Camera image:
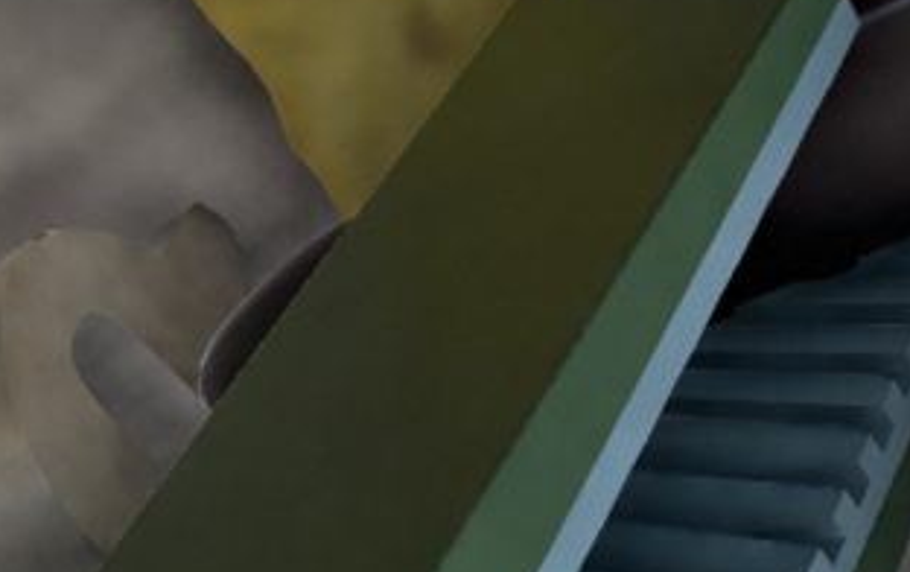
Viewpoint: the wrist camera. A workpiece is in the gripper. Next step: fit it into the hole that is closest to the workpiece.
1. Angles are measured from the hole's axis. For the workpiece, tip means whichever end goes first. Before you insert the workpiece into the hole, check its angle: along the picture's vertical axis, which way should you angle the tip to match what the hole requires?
Down
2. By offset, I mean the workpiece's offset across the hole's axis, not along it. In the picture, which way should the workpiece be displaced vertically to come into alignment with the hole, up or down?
Up
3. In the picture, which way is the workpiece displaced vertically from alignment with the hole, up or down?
Down
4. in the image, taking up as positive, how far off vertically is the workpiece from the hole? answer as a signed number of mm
-1.8 mm
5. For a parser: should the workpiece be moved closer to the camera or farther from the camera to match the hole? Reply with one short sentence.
It should be moved closer to the camera.
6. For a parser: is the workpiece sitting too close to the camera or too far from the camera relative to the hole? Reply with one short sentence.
It is too far from the camera.
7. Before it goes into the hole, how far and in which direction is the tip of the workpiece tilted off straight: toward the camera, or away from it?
5° away from the camera
